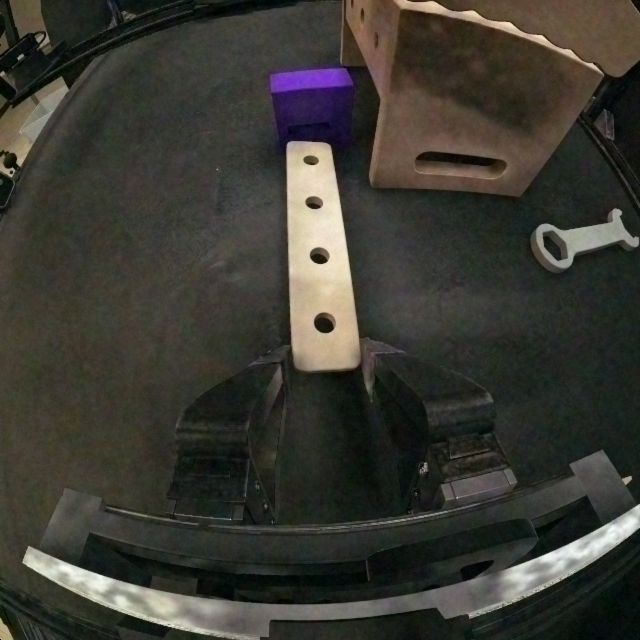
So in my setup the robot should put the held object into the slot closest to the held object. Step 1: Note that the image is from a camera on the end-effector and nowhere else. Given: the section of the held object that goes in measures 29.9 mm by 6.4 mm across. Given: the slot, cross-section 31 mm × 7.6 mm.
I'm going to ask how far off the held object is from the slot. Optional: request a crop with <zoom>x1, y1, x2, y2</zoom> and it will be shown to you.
<zoom>180, 70, 390, 280</zoom>
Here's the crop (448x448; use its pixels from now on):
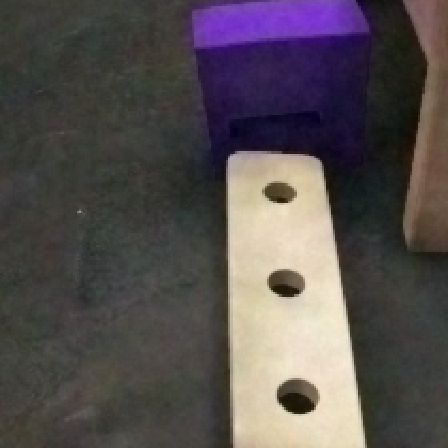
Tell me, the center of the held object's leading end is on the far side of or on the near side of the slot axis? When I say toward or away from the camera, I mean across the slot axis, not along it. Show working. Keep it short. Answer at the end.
Leading end at (273, 158), slot at (275, 123)
Gap along the axis ≈ 15.2 mm
Pushed straight in, it lands at (267, 131)
Its miss has a component of 6.2 px to the far side
Scale that way ≈ 2.25 px/mm
Offset = 6.2 / 2.25 = 2.8 mm
So: Far side
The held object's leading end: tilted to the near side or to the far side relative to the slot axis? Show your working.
If it were straight, the held object would be seen about 40° from end-on
It's seen about 37° from end-on
Its tail end leans 40 - 37 = 3° to the near side, so its leading end points to the far side
So: Far side
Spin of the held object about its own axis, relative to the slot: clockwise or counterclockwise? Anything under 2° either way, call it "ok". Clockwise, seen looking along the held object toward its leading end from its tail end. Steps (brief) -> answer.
Across its leading end, its midline runs from (231, 157) to (314, 160)
Matched to the slot, that would run from (231, 162) to (314, 156)
So it's rolled about 8° clockwise
So: Clockwise
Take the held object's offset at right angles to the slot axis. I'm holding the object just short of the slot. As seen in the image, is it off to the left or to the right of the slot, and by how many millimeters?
To the left, 3.1 mm
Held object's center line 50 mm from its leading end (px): (282, 266)
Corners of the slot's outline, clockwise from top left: (228, 120), (322, 110), (322, 127), (230, 137)
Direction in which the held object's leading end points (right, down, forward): [-0.07, -0.93, 0.35]
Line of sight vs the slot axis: 37°
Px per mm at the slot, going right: 3.0
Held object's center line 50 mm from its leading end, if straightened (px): (294, 271)
